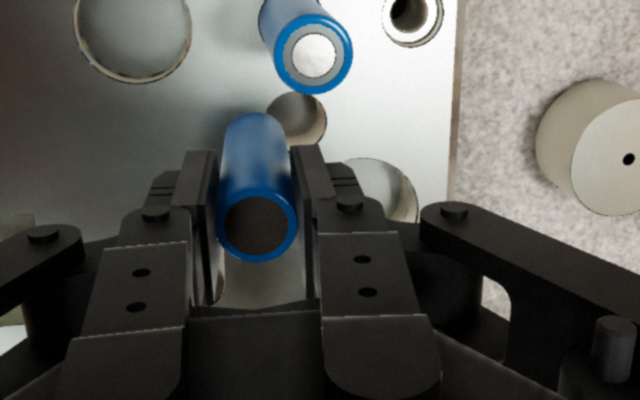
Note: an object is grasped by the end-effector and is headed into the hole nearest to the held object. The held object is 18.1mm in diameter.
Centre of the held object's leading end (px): (255, 140)
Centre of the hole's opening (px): (295, 122)
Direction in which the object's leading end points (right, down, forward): [-0.09, -0.37, 0.92]
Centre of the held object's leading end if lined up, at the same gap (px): (296, 124)

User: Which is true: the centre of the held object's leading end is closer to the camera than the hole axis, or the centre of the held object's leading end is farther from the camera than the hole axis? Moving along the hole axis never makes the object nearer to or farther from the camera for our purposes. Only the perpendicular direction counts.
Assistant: Farther

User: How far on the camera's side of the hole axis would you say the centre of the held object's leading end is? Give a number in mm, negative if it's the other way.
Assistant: -1.1

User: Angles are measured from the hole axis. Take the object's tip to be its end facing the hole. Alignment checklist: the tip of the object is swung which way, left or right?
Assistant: right

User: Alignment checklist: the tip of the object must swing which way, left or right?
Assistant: left

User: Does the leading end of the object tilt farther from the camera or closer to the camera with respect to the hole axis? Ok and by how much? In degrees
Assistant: 2 degrees farther
